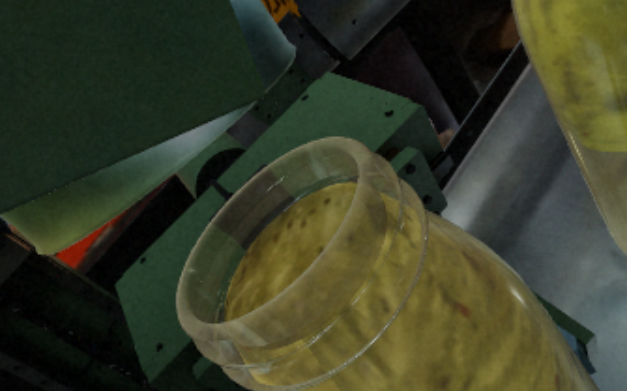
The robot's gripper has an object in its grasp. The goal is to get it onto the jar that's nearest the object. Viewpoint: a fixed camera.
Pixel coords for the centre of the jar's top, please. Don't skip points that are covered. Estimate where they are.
(263, 223)
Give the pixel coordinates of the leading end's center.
(171, 145)
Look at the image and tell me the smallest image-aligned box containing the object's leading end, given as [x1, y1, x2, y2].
[42, 50, 298, 258]
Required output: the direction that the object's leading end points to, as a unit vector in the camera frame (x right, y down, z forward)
[0.57, 0.73, 0.38]
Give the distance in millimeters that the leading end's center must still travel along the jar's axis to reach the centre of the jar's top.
19 mm
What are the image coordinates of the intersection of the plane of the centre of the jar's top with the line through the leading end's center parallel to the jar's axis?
(247, 216)
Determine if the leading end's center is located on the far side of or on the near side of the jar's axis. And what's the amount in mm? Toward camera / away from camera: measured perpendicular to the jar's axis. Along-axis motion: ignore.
far side, 7 mm
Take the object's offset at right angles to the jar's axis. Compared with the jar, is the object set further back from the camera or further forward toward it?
Further back
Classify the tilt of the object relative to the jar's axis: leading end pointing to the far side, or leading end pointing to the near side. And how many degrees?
near side, 4°
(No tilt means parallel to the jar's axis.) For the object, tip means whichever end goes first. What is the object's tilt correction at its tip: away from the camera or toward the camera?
The tip needs 4° away from the camera.
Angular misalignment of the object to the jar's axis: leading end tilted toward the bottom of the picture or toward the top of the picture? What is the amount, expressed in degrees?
down, 6°
